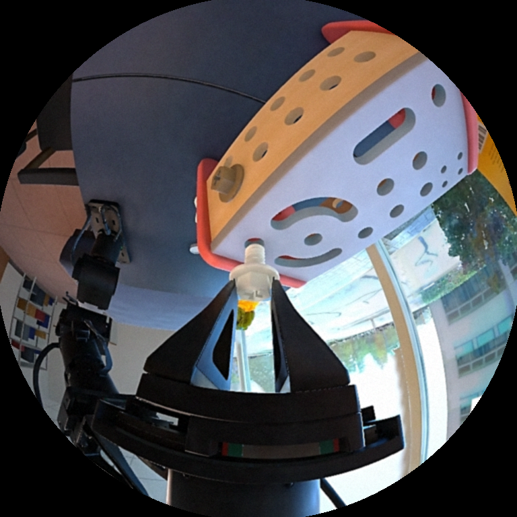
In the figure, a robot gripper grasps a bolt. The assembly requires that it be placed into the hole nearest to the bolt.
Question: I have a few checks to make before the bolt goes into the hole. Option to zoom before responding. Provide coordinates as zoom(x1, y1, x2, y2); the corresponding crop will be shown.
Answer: zoom(190, 230, 290, 330)
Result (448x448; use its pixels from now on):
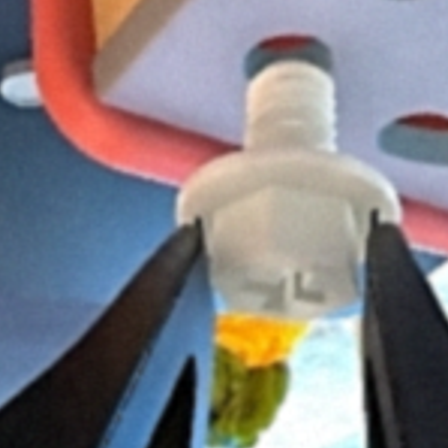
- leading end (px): (293, 81)
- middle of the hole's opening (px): (287, 64)
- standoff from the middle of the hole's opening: 4.0 mm
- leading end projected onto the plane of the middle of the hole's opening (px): (291, 62)
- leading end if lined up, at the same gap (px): (290, 83)
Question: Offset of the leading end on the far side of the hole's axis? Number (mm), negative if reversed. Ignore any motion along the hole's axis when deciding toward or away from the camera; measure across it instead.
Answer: -0.4
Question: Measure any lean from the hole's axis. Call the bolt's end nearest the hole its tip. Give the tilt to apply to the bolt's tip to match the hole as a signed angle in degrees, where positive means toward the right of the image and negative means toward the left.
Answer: -6°
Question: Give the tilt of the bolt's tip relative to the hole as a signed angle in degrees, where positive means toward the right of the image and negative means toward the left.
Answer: +6°
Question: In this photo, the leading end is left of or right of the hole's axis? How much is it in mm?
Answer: right, 0.6 mm
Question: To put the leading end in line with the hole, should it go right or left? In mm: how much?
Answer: left, 0.6 mm
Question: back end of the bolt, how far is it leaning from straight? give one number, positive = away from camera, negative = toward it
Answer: -6°
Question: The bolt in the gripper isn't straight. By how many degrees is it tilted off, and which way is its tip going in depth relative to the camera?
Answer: 6°, tip away from the camera
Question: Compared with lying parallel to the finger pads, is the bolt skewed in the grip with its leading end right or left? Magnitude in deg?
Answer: 0°
